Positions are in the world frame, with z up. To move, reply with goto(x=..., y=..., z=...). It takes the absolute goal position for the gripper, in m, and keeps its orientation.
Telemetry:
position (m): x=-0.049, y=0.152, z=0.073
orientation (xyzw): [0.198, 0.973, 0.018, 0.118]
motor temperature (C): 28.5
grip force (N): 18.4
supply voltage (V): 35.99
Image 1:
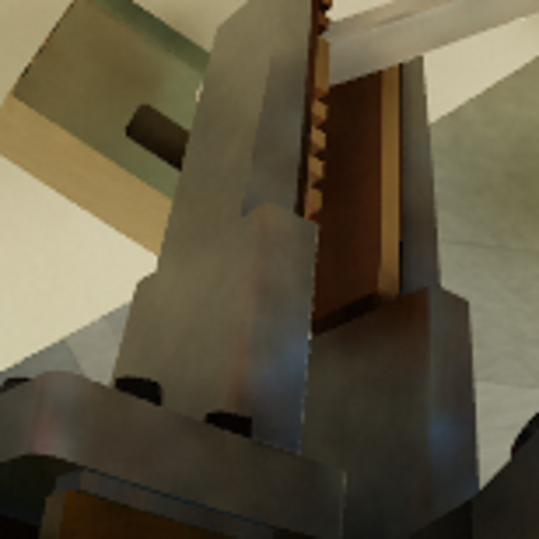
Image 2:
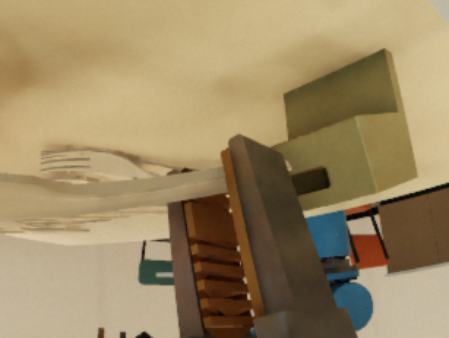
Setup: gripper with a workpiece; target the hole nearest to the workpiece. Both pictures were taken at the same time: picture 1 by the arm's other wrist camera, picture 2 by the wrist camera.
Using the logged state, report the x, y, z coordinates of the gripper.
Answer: x=-0.049, y=0.152, z=0.073
